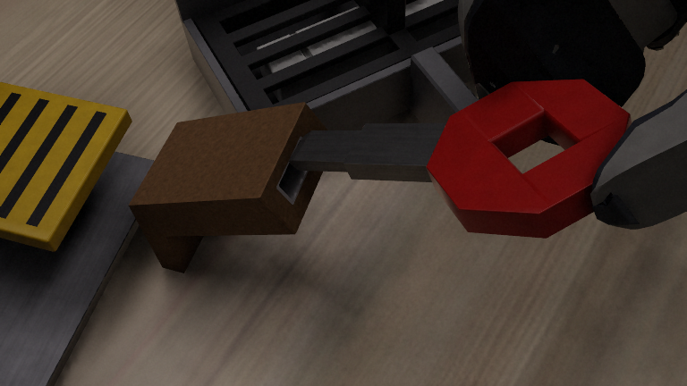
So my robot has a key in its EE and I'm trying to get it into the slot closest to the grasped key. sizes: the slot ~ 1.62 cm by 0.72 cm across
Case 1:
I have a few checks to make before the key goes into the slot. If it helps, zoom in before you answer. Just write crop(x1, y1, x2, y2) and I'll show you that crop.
crop(130, 30, 420, 320)
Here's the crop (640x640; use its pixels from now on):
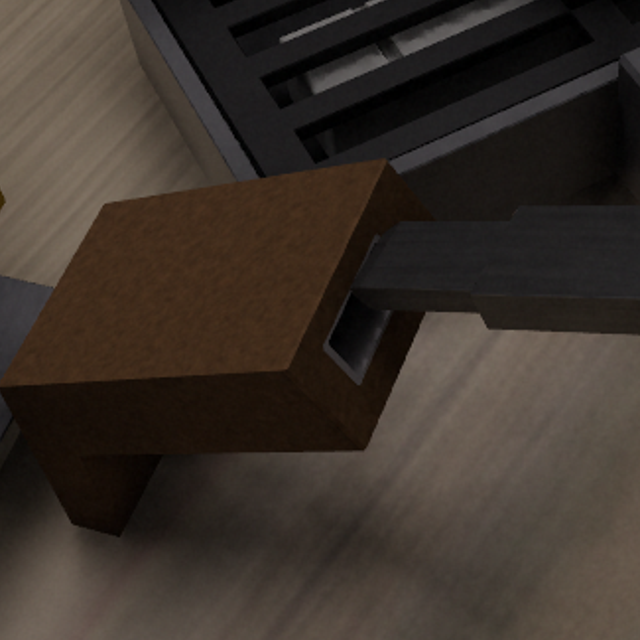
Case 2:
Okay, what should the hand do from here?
Tilt the key's rear end 6 degrees up in the image and 4 degrees toward the camera, pivoting on its leading end. Roll it 7 degrees counterclockwise, as seen from its rear end. Move the key 5.5 mm down in the image and 1.4 mm away from the camera. Then guide it straight in.
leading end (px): (368, 264)
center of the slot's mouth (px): (368, 308)
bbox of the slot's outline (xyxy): [327, 241, 405, 377]
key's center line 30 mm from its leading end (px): (579, 268)
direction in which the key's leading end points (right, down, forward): [-0.84, -0.04, 0.54]
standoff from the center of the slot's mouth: 2.0 mm
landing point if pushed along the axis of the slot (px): (356, 266)
